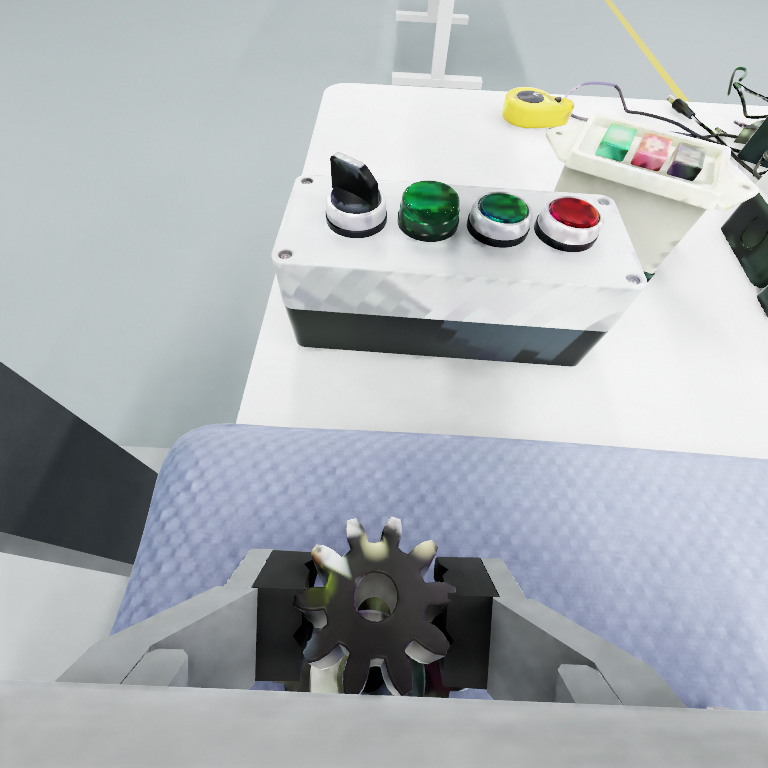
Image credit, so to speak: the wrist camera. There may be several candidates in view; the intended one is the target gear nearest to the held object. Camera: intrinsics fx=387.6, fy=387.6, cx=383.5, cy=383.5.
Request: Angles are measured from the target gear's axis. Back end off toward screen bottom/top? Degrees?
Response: Toward screen top, 7°

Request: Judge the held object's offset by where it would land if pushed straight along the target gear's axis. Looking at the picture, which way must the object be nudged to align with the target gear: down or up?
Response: Down

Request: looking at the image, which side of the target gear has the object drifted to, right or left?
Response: right

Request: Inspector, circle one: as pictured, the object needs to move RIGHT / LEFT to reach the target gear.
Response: Left
